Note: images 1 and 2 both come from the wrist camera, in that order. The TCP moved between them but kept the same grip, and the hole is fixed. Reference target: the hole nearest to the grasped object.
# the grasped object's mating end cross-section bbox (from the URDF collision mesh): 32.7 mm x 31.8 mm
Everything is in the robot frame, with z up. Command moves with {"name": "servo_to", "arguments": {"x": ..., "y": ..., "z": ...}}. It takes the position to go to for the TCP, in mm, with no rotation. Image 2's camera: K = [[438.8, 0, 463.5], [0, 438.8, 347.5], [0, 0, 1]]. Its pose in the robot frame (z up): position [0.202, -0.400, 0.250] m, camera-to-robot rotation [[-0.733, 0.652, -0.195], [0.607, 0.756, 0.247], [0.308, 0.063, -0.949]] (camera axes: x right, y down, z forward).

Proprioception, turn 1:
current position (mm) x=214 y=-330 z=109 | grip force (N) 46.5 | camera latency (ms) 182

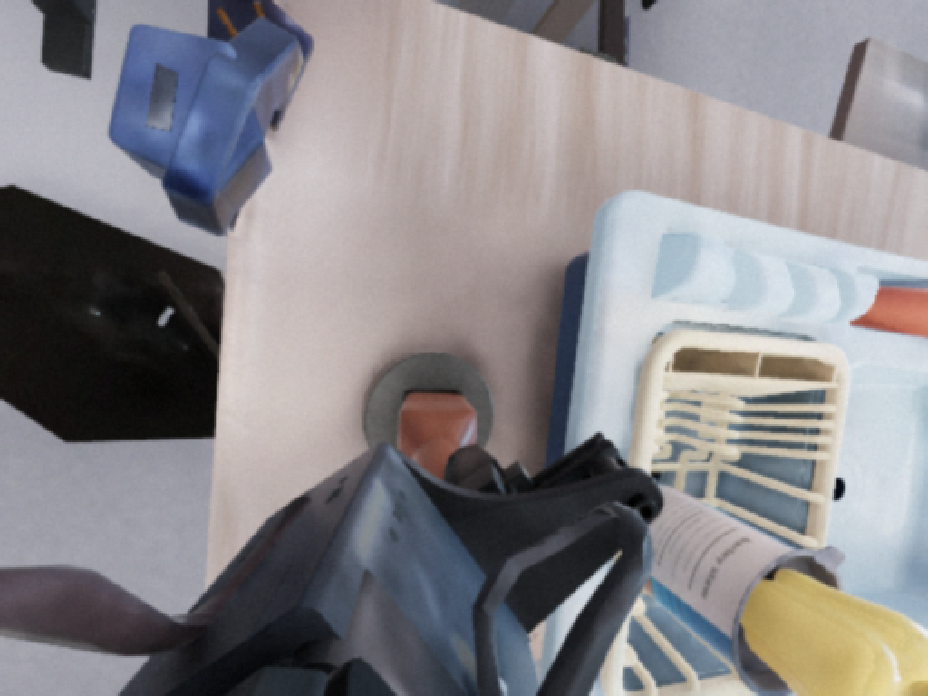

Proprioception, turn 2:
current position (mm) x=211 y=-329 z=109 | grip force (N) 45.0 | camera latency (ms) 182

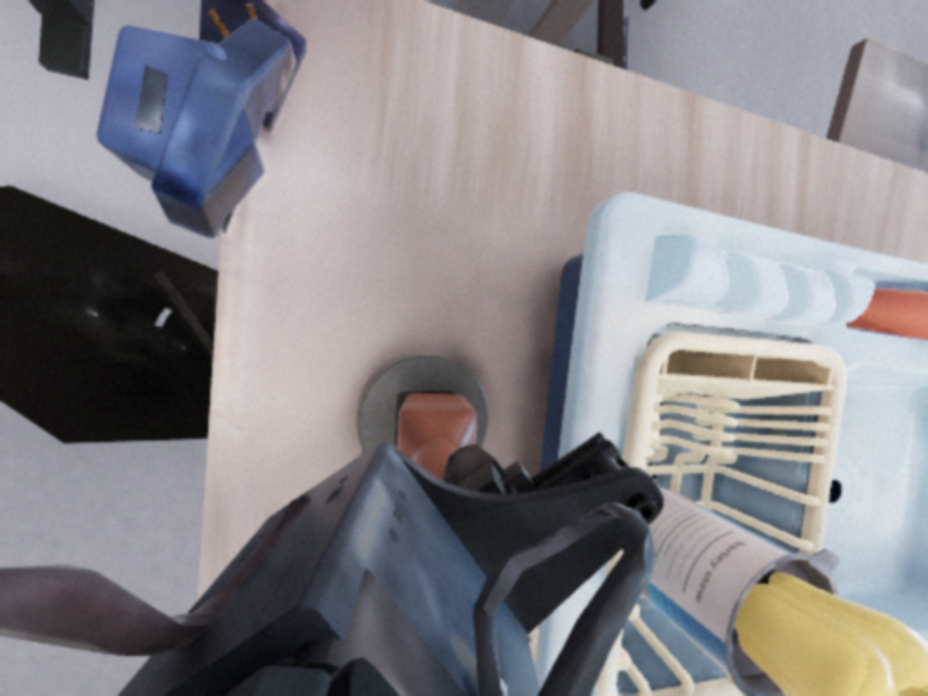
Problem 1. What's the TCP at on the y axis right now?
-329

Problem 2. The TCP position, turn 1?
x=214 y=-330 z=109
